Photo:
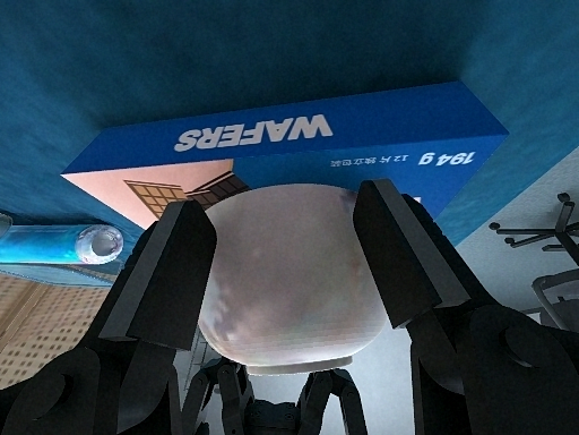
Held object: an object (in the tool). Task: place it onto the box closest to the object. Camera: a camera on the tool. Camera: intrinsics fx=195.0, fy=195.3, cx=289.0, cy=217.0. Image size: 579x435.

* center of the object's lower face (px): (288, 247)
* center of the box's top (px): (268, 216)
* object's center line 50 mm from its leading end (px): (296, 339)
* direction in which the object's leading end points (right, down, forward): [-0.08, -0.84, 0.54]
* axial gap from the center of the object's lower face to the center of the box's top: 18.7 mm
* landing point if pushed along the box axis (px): (290, 222)
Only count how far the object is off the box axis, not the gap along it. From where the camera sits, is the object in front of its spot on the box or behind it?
behind
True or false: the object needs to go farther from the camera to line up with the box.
False
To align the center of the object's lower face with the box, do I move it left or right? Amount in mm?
left, 15.2 mm
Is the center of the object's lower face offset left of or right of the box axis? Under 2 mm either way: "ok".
right
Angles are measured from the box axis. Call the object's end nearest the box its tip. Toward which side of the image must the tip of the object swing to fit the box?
Right
